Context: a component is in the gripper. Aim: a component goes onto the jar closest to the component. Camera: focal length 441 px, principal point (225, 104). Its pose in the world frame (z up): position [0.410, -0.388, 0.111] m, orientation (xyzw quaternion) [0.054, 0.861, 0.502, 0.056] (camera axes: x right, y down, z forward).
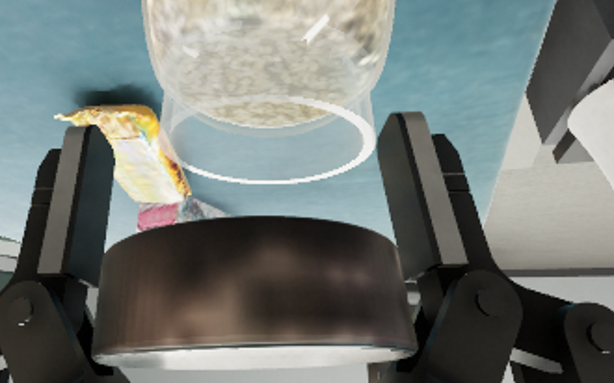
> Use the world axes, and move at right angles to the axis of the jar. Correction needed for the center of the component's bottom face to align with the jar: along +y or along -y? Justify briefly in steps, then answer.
Move right ≈ 3.9 mm, along [-1.00, 0.09, 0.00]
Move to the far side ≈ 9.3 mm, along [0.09, 1.00, 0.00]
y: 3.9 × 0.09 + 9.3 × 1.0 = 9.7 mm
Answer: +y
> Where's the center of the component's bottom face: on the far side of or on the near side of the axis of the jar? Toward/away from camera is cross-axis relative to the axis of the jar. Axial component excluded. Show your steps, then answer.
Leading end at (248, 262), jar at (264, 148)
Gap along the axis ≈ 32.8 mm
Pushed straight on, it lands at (250, 134)
Its miss has a component of 14.0 px to the near side
Scale that way ≈ 1.51 px/mm
Offset = 14.0 / 1.51 = 9.3 mm
Answer: Near side
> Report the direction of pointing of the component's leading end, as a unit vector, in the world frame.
[0.07, 0.06, -1.00]
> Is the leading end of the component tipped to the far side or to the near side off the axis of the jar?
Far side
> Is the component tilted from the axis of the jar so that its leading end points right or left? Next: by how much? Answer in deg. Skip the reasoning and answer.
Left, 4 degrees
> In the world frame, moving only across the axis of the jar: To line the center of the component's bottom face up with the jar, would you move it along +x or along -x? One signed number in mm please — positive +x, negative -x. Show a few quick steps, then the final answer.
Move right ≈ 3.9 mm, along [-1.00, 0.09, 0.00]
Move to the far side ≈ 9.3 mm, along [0.09, 1.00, 0.00]
x: 3.9 × -1.0 + 9.3 × 0.09 = -3.1 mm
Answer: -3.1
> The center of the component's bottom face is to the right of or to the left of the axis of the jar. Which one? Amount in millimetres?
Left, 3.9 mm
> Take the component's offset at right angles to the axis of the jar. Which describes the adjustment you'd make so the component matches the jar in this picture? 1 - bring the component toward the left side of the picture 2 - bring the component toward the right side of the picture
2
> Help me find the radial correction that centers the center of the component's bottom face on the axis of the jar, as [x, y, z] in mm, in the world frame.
[-3.1, 9.6, 0.0]
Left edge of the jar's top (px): (159, 147)
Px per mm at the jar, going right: 3.5
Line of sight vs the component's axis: 76 degrees
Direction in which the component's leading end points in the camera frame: [-0.02, -0.83, 0.55]
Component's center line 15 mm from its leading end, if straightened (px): (247, 335)
